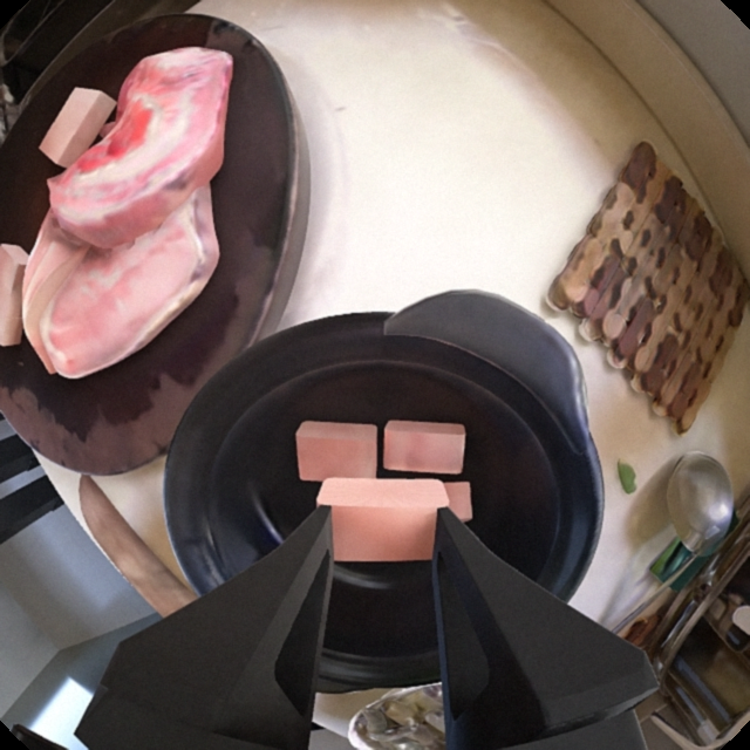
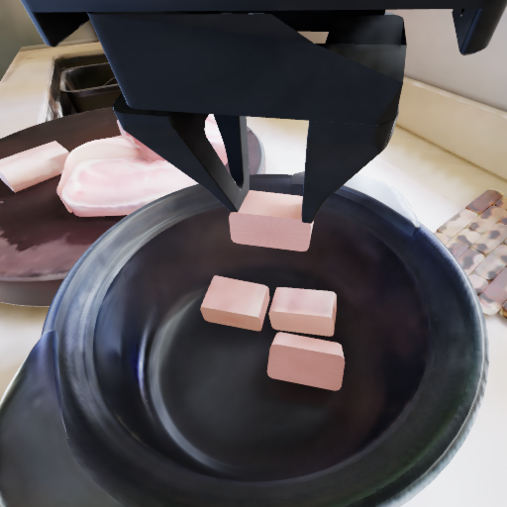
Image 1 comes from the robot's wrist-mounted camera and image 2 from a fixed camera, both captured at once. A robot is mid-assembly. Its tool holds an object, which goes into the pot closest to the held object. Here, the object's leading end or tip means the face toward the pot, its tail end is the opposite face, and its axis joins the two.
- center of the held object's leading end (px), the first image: (383, 505)
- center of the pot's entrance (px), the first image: (375, 563)
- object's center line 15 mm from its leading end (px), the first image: (382, 528)
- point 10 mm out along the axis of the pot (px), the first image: (373, 581)
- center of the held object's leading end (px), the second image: (272, 235)
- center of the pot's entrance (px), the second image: (254, 273)
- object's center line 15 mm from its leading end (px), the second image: (273, 211)
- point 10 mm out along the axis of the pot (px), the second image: (253, 257)
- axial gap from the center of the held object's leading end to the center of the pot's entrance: 1 mm
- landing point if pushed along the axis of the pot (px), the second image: (272, 236)
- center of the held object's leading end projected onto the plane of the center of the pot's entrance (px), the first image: (383, 503)
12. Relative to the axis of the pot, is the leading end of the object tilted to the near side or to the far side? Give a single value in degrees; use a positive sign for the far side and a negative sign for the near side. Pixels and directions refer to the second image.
-1
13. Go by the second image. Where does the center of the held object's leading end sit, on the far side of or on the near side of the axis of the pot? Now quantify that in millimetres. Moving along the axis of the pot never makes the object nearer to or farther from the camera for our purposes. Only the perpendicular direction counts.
far side, 26 mm
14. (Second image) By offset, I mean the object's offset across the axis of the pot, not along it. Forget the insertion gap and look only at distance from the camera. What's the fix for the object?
Move it toward the camera.
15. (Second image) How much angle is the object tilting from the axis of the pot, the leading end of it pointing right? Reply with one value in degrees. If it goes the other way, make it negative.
-1
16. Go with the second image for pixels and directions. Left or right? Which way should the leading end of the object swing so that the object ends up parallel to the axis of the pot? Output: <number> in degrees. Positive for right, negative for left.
1
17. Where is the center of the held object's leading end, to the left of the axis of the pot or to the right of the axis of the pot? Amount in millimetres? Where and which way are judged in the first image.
right, 2 mm
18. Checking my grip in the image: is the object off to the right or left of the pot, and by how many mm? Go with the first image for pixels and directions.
Right, 2 mm
